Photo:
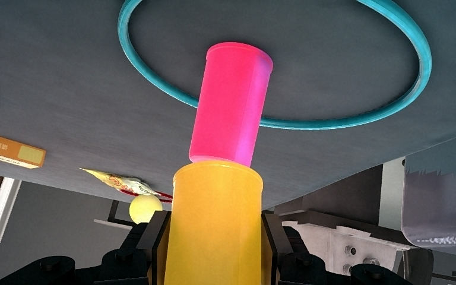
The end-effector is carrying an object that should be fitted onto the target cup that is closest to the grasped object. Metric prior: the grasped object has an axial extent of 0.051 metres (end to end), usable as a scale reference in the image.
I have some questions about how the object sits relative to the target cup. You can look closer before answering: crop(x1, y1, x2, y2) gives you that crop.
crop(90, 45, 330, 285)
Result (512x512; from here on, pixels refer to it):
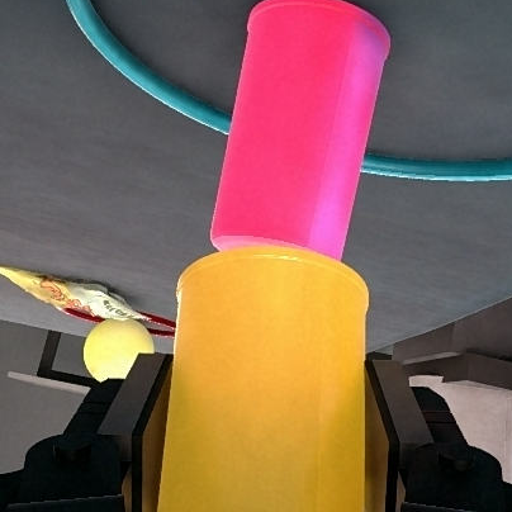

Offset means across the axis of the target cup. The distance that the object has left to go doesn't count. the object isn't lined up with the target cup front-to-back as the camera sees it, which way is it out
forward, toward the camera

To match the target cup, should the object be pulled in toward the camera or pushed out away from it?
Pushed out

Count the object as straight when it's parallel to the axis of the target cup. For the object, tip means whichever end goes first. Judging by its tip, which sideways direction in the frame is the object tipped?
Left

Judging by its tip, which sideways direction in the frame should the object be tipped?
Right

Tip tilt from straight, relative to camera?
18° away from the camera.

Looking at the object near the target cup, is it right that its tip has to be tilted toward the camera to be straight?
Yes

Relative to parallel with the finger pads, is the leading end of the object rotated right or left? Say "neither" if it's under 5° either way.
neither

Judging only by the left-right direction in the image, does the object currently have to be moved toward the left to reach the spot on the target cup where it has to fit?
Yes

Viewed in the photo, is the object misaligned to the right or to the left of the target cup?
Right

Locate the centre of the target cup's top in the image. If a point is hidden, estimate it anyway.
(273,258)

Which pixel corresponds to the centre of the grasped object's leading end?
(273,294)

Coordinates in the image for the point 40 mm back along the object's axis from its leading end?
(261,505)

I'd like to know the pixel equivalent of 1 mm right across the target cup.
4.7

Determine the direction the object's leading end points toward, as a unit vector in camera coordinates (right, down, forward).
[0.04, -0.83, 0.55]

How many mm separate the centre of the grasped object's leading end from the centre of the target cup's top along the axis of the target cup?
9.7 mm

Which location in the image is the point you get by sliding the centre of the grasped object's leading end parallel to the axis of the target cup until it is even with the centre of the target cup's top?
(282,246)

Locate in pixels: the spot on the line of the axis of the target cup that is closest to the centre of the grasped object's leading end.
(264,302)

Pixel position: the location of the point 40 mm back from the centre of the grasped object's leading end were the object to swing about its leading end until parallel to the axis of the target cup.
(230,507)
